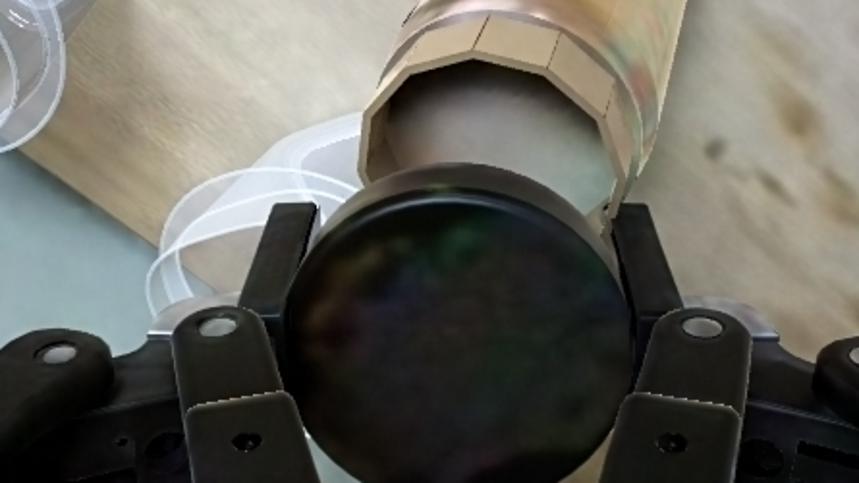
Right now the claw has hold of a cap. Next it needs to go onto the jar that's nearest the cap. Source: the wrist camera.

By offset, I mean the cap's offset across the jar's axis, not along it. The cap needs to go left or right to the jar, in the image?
Left
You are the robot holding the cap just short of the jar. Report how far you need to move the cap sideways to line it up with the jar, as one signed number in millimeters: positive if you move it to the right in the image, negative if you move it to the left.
-3.6 mm
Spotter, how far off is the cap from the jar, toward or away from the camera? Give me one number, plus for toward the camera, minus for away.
-11.3 mm
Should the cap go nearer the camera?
Yes
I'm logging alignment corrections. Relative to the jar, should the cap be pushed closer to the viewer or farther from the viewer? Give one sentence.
It should be pushed closer to the viewer.
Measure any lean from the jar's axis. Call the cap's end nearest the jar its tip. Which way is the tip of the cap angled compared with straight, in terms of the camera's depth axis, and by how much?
Away from the camera, 19°
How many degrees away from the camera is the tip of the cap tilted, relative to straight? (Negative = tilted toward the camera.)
19°
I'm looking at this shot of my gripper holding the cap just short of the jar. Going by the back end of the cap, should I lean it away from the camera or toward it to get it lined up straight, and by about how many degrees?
Away from the camera, 19°
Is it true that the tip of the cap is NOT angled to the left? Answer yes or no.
no
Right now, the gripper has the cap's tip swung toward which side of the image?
Left
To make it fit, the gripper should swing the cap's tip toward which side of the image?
Right
